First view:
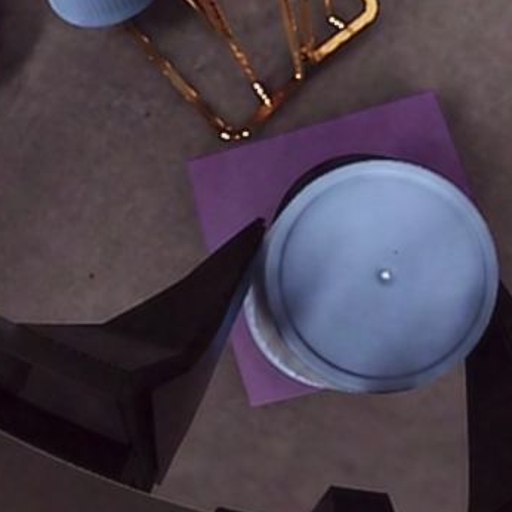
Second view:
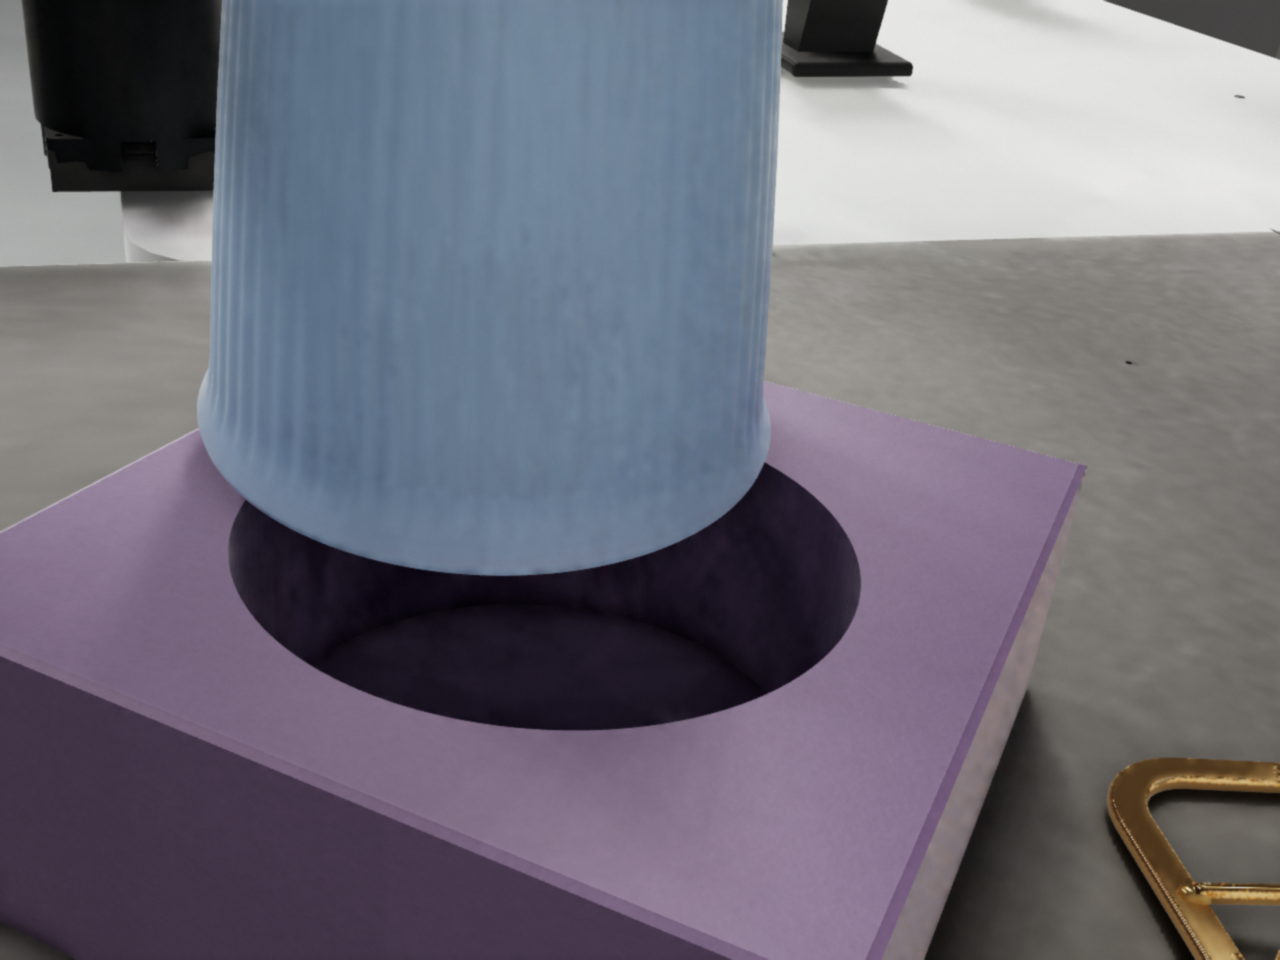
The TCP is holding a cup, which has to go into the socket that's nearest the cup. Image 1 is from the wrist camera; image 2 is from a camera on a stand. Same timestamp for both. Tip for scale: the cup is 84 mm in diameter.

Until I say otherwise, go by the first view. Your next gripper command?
Tilt the cup's upper end 5° left and 5° down in the image, pivoting on its bottom. Move the cup 10.6 mm right and 23.8 mm up in the image. Then guide it straight in.

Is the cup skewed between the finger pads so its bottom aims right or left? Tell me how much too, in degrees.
0°
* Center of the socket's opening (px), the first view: (362, 242)
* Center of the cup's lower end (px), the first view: (340, 295)
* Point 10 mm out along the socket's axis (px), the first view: (364, 241)
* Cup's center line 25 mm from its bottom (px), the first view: (346, 292)
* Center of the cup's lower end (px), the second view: (490, 405)
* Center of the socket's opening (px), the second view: (551, 536)
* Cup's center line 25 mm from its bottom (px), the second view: (497, 252)
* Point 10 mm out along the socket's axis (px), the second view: (555, 472)
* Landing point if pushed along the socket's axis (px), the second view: (488, 453)
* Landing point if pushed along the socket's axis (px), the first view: (340, 294)
